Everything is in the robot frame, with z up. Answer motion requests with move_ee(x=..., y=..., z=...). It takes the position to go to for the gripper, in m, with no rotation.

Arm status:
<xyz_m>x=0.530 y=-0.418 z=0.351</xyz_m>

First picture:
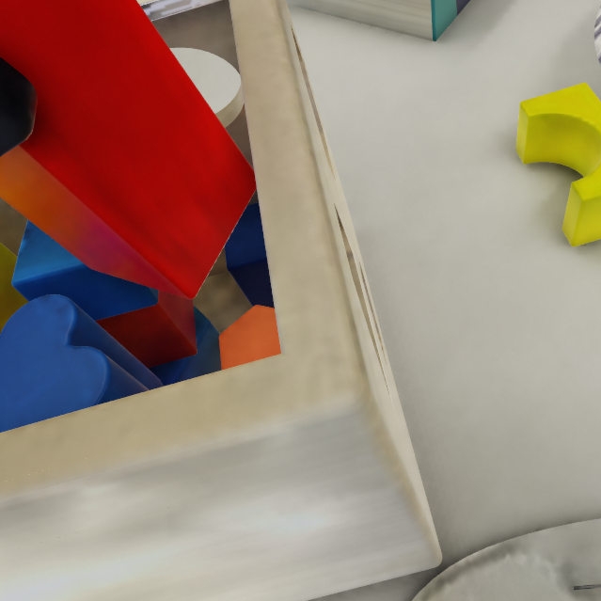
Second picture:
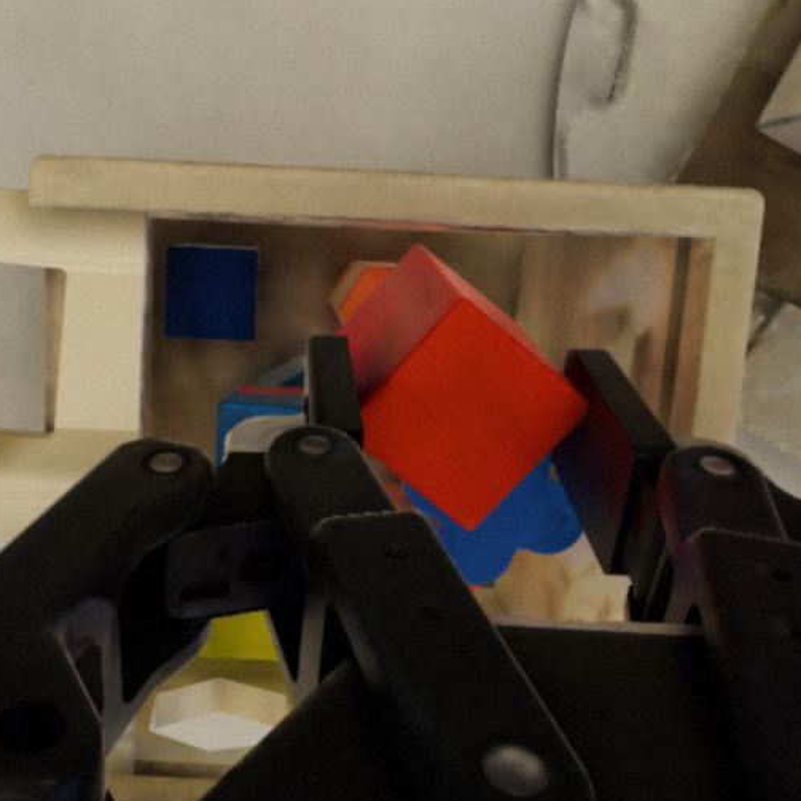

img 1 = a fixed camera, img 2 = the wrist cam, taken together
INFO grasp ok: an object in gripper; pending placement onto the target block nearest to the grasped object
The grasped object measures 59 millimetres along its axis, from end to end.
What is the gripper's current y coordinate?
-0.418 m
